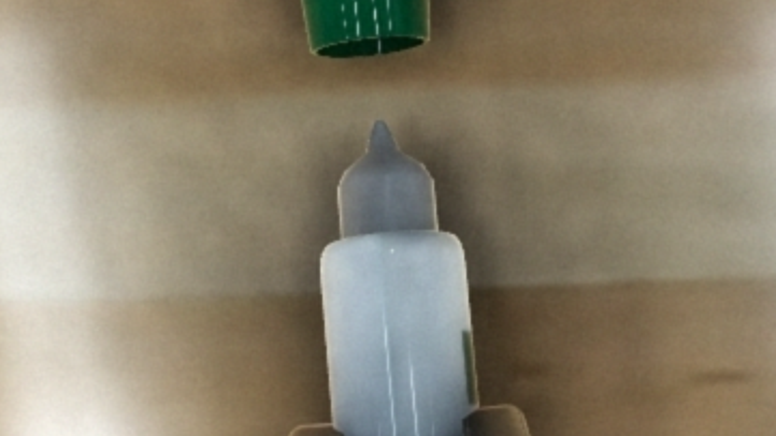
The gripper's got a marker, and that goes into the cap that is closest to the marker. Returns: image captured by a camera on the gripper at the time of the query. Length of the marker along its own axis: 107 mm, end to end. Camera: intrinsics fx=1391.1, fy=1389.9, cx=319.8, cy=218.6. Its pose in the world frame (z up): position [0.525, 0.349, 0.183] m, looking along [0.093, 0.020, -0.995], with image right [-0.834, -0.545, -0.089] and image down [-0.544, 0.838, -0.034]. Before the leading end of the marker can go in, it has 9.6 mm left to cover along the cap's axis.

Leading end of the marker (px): (379, 121)
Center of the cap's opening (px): (370, 47)
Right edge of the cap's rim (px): (424, 41)
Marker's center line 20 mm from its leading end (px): (393, 280)
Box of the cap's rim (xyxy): [316, 36, 424, 57]
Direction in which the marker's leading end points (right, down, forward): [-0.08, -0.98, 0.16]
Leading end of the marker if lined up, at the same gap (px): (377, 122)
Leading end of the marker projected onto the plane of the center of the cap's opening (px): (371, 44)
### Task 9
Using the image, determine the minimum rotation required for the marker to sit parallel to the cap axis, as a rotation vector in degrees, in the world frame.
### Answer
[-5, -4, 1]
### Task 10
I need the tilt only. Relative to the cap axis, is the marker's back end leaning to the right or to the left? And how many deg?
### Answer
0.8° left
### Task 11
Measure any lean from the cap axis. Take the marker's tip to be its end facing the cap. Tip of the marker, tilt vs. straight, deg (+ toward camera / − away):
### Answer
-6.7°
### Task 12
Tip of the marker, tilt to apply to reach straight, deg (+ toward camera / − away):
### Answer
6.7°
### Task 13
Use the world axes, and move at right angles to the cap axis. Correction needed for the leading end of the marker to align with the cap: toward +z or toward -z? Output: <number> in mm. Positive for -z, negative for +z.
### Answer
1.7
